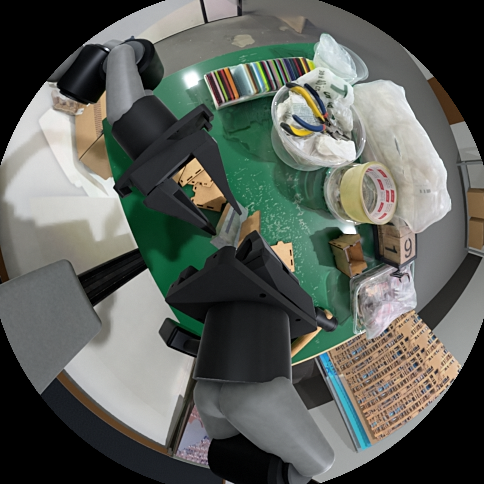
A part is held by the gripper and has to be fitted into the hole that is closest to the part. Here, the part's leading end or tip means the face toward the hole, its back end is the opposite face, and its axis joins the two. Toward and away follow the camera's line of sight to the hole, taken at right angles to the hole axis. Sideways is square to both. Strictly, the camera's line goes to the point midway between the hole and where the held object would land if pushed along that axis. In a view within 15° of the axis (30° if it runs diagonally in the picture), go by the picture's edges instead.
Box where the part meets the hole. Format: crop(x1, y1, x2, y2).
crop(190, 190, 300, 300)
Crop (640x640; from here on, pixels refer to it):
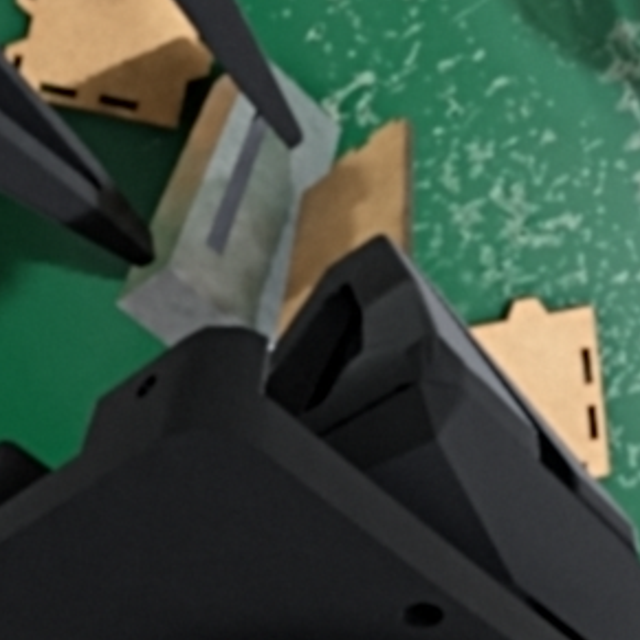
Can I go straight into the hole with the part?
No. Tilt the part's back end 5.5° toward the camera, pivoting on its leading end. Move the part 24 mm up in the image and 17 mm away from the camera. Then push it straight in.
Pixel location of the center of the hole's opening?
[244, 165]
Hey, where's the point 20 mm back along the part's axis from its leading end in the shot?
[366, 216]
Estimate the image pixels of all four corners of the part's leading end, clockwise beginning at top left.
[301, 192], [309, 200], [285, 355], [275, 346]
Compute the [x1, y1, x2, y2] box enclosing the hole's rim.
[205, 91, 276, 257]
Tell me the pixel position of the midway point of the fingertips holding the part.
[367, 261]
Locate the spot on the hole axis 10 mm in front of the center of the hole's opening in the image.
[274, 142]
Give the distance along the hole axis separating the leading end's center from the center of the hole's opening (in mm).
7
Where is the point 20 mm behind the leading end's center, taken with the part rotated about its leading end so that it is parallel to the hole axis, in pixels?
[363, 219]
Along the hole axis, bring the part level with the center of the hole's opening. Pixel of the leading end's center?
[273, 280]
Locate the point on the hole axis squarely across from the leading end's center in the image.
[263, 150]
